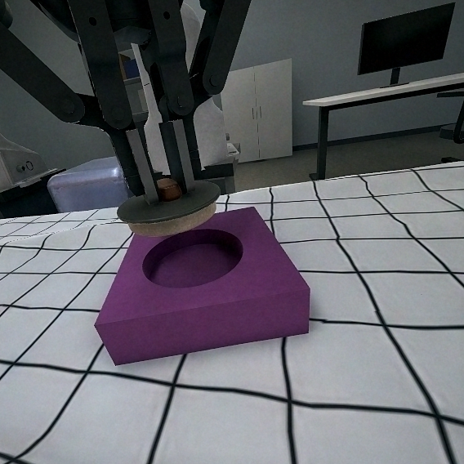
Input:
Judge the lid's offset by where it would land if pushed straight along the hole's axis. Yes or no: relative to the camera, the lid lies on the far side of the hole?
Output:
Yes
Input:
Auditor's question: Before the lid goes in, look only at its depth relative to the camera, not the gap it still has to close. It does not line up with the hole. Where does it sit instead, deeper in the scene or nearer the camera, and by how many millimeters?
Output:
Deeper in the scene, 10.8 mm
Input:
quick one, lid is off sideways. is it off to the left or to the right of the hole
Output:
to the left
